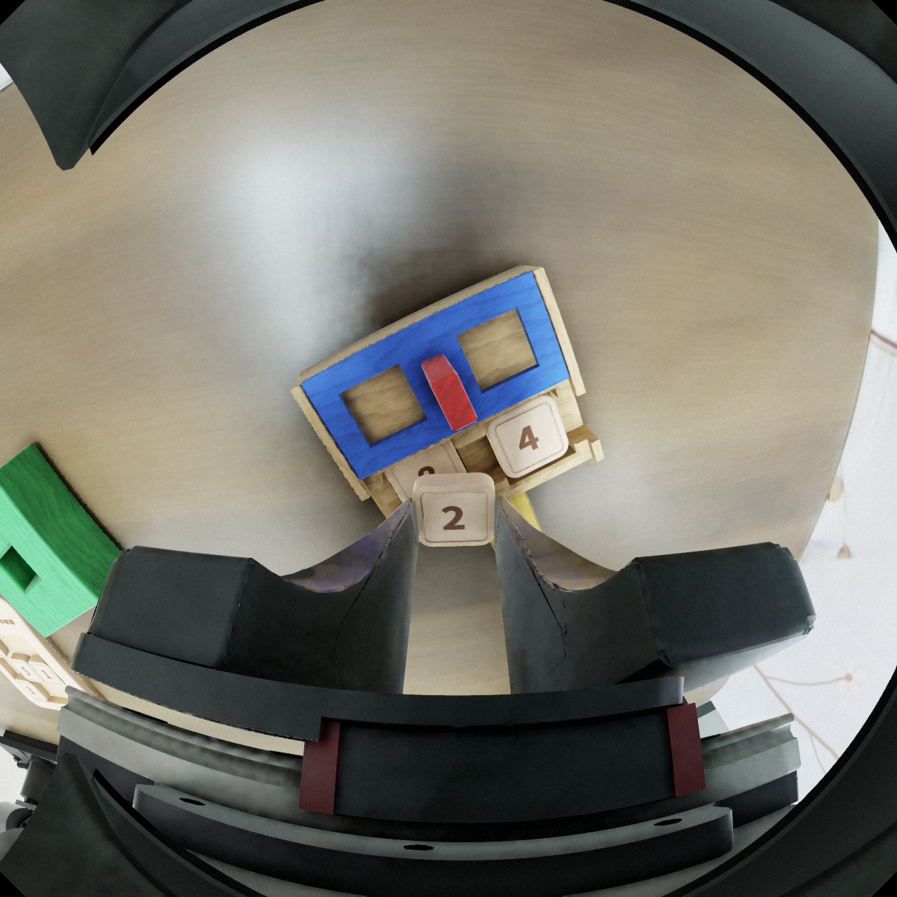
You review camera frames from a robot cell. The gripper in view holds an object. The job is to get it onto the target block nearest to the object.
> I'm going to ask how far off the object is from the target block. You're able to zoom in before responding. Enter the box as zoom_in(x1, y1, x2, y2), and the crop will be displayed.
zoom_in(320, 390, 540, 610)
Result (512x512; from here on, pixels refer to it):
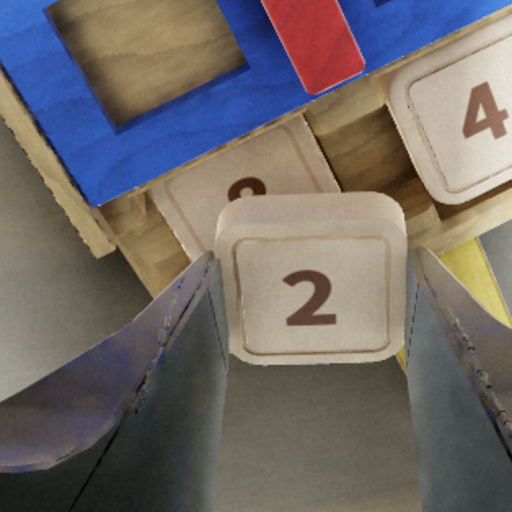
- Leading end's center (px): (313, 266)
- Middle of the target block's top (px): (251, 204)
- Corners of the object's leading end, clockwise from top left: (214, 195), (404, 188), (403, 330), (232, 336)
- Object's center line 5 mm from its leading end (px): (313, 287)
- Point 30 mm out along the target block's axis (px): (278, 308)
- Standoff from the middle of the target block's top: 16.1 mm
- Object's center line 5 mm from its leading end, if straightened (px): (319, 284)
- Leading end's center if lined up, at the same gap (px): (265, 255)
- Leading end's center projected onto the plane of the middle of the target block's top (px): (296, 215)
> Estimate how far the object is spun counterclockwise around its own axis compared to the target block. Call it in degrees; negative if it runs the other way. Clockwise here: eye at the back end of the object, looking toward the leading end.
-21
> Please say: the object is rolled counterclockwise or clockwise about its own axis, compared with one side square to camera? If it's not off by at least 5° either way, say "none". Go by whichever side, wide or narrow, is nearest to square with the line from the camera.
none
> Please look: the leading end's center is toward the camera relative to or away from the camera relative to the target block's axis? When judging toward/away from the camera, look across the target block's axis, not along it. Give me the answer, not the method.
Away
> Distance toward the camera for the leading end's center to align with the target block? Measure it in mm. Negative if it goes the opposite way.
+4.5
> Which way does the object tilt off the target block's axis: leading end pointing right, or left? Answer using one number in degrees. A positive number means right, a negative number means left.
+12
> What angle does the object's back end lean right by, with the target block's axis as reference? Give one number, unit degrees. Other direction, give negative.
-12
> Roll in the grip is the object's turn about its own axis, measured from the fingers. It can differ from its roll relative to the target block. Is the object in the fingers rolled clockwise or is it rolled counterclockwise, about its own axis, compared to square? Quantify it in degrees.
Counterclockwise, 1°
